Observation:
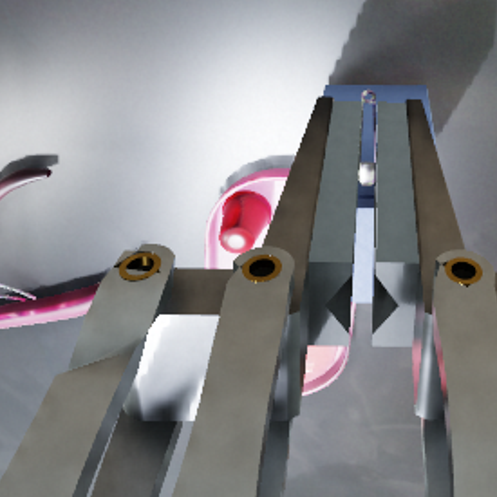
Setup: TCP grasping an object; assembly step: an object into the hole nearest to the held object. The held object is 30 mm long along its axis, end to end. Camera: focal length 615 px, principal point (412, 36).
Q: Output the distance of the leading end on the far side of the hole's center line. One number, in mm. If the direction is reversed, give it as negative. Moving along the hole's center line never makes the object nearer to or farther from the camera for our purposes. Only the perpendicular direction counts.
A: 1.6

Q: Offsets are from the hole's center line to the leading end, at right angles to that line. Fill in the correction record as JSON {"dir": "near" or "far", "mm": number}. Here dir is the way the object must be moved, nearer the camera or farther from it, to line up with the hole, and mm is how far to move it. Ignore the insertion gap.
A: {"dir": "near", "mm": 1.6}

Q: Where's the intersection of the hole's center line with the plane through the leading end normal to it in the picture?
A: (368, 189)

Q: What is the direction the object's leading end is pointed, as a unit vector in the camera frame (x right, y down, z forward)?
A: [-0.04, 0.94, 0.35]

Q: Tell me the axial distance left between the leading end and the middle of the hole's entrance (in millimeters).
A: 2.5

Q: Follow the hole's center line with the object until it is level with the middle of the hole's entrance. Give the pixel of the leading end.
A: (367, 193)

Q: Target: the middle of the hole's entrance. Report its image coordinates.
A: (367, 196)

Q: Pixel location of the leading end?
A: (367, 185)

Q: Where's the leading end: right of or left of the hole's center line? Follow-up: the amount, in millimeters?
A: 0.3 mm left

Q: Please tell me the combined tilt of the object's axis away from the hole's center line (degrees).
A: 2
